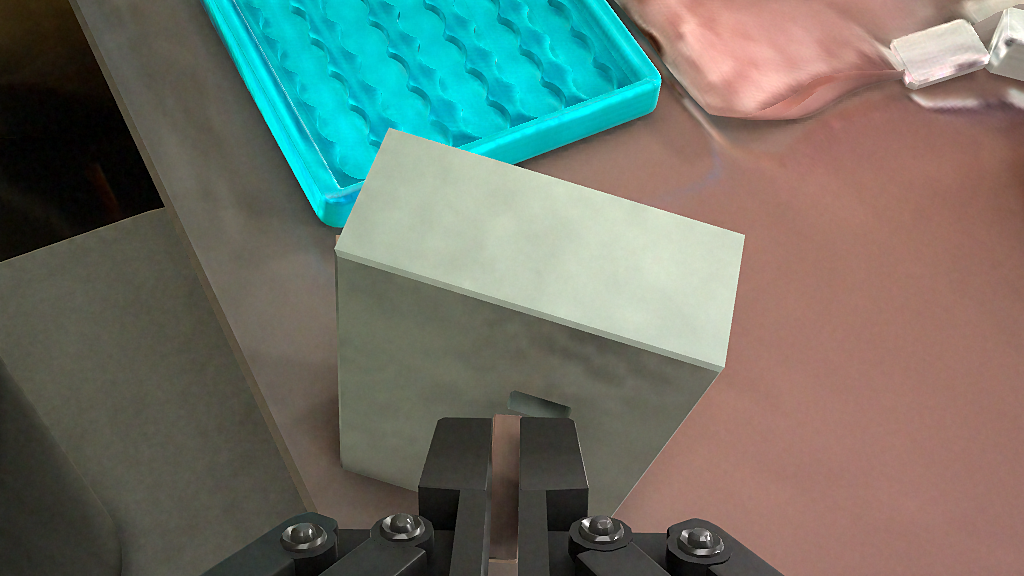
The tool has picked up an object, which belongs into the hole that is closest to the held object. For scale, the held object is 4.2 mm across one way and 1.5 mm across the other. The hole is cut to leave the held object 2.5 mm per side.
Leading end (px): (508, 416)
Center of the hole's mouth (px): (538, 408)
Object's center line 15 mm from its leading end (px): (503, 514)
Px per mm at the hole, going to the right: 6.8
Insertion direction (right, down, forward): [0.25, -0.81, 0.54]
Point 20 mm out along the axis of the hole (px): (503, 536)
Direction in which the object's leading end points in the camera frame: [0.04, -0.81, 0.58]
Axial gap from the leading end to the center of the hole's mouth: 3 mm
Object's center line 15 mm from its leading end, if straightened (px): (480, 512)
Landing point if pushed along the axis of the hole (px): (512, 401)
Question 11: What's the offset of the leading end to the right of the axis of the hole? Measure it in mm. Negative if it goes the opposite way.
-4
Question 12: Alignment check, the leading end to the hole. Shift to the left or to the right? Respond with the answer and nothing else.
Right
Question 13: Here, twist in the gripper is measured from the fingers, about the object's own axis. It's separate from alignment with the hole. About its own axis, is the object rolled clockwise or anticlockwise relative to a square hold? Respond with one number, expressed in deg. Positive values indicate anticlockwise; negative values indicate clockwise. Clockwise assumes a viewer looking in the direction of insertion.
-5
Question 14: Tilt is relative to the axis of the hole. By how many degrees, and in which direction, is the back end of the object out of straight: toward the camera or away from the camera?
3°, toward the camera
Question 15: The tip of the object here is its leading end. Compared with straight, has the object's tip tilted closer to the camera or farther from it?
Farther from the camera.
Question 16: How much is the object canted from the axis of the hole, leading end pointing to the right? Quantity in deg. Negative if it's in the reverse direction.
-12
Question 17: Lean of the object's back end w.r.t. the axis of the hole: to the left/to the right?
Right
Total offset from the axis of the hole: 4 mm
